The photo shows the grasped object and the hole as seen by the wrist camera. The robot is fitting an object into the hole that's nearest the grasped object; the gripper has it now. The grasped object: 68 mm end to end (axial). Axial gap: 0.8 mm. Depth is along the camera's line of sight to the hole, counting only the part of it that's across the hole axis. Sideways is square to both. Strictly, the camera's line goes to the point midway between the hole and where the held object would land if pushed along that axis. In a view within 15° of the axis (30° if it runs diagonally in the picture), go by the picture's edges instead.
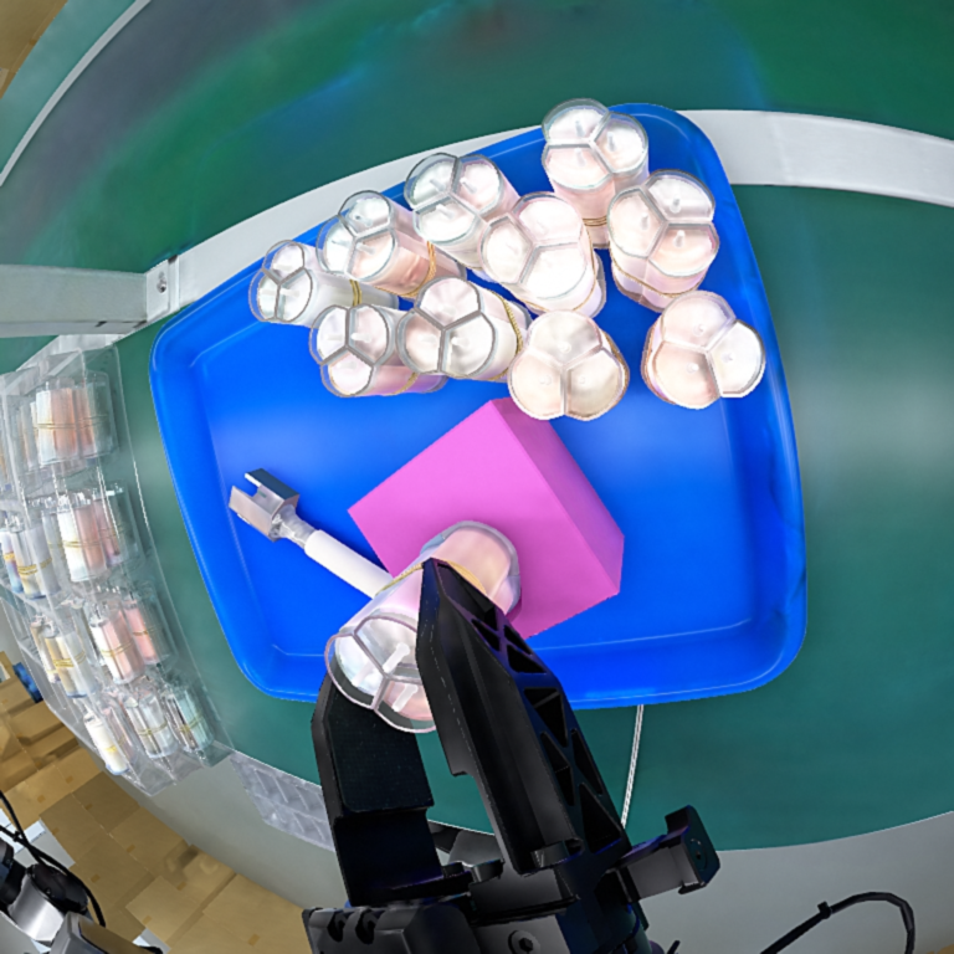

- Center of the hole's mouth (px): [472, 584]
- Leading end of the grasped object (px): [470, 572]
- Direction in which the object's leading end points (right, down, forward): [0.30, -0.22, 0.93]
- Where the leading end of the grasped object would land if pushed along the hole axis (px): [471, 571]
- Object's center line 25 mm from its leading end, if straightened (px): [443, 604]
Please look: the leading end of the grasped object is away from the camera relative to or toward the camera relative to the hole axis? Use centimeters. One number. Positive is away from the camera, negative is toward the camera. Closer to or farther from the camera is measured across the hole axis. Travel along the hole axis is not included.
-0.40
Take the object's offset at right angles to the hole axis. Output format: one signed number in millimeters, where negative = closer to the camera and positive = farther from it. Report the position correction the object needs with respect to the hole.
4.0
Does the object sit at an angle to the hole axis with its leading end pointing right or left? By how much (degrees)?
Left, 1.4°
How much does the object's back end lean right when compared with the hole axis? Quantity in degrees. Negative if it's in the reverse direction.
1.4
